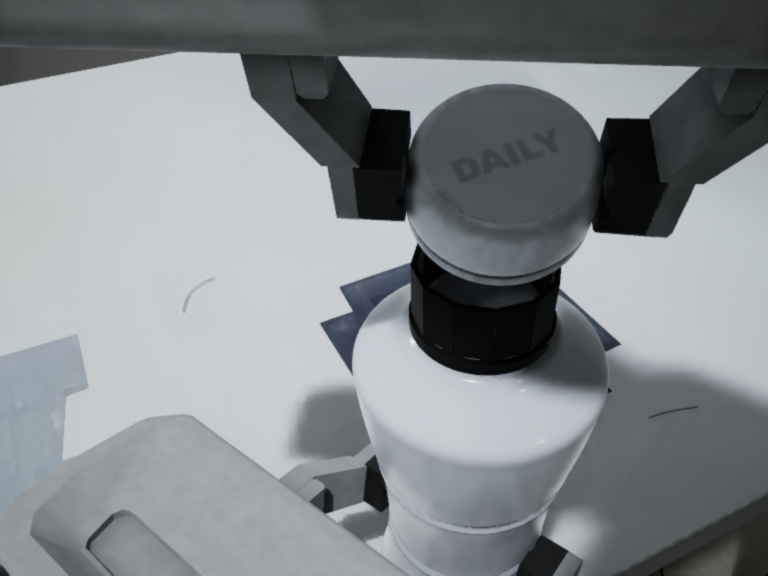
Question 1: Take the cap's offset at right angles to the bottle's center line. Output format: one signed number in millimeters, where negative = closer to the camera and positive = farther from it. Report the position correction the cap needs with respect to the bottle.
-4.6
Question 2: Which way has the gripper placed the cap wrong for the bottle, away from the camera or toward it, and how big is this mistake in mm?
Away from the camera, 4.6 mm.
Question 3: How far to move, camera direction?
4.6 mm toward the camera.
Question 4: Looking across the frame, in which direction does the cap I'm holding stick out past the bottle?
To the right.
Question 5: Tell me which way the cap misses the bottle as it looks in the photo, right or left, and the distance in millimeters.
Right, 1.3 millimeters
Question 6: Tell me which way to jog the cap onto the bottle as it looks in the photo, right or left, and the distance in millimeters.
Left, 1.3 millimeters
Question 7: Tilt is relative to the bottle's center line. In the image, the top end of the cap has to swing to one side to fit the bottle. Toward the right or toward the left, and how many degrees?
Toward the left, 2°
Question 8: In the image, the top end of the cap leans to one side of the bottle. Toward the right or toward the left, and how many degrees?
Toward the right, 2°
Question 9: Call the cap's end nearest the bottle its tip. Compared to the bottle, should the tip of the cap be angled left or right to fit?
Right.
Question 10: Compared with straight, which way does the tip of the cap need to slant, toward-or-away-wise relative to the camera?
Toward the camera
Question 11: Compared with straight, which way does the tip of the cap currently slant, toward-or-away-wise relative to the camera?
Away from the camera
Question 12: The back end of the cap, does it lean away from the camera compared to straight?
No
